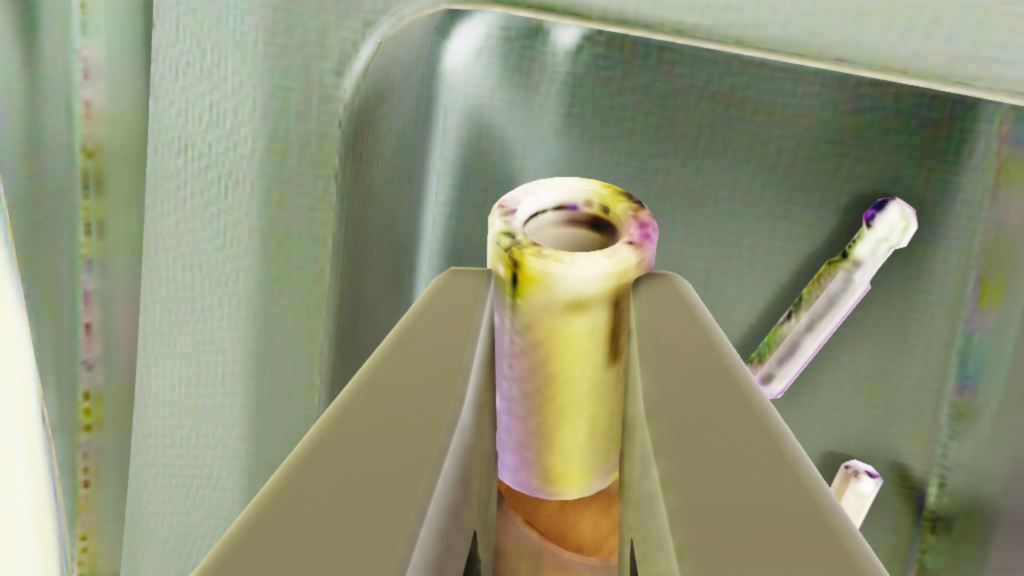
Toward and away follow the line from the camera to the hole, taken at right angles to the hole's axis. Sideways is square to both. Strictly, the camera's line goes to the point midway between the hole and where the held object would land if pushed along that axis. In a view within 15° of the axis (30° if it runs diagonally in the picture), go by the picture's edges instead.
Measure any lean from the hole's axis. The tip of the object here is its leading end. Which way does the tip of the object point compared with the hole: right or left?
Right

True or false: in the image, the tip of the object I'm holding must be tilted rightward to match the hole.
False

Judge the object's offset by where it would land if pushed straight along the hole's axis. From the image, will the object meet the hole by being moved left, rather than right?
No

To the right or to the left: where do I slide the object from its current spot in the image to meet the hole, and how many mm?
To the right, 2.3 mm

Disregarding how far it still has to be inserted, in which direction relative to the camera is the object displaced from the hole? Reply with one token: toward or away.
toward
